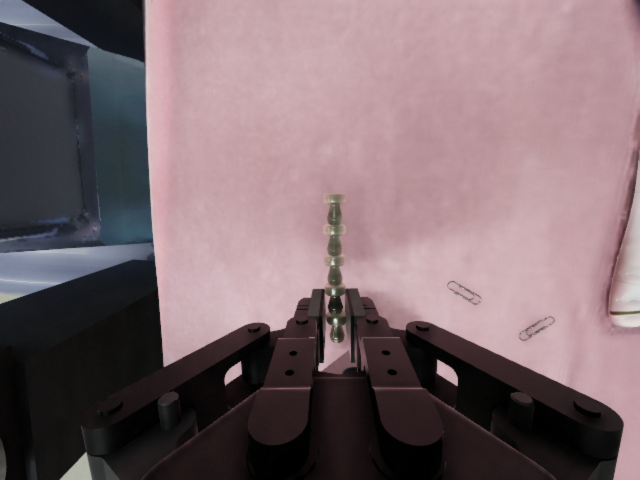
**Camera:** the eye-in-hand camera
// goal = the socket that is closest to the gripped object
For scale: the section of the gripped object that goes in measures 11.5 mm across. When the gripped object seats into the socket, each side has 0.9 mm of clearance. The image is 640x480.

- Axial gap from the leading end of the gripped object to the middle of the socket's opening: 21.7 mm
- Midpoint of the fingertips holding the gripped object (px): (335, 310)
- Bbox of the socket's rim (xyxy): [342, 367, 366, 381]
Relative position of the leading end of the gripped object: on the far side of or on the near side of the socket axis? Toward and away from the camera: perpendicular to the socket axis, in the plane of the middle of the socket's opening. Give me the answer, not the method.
Near side
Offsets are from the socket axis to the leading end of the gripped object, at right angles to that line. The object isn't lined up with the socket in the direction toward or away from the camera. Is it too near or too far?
Too near
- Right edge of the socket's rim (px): (366, 374)
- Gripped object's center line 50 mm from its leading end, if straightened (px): (334, 252)
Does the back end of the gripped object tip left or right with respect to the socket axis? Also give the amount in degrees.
Right, 1°
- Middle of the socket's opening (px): (354, 374)
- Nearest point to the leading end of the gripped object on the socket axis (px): (353, 338)
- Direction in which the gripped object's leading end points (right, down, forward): [0.03, 0.99, 0.16]
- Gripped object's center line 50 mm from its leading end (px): (335, 252)
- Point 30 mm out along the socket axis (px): (353, 324)
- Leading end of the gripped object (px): (337, 340)
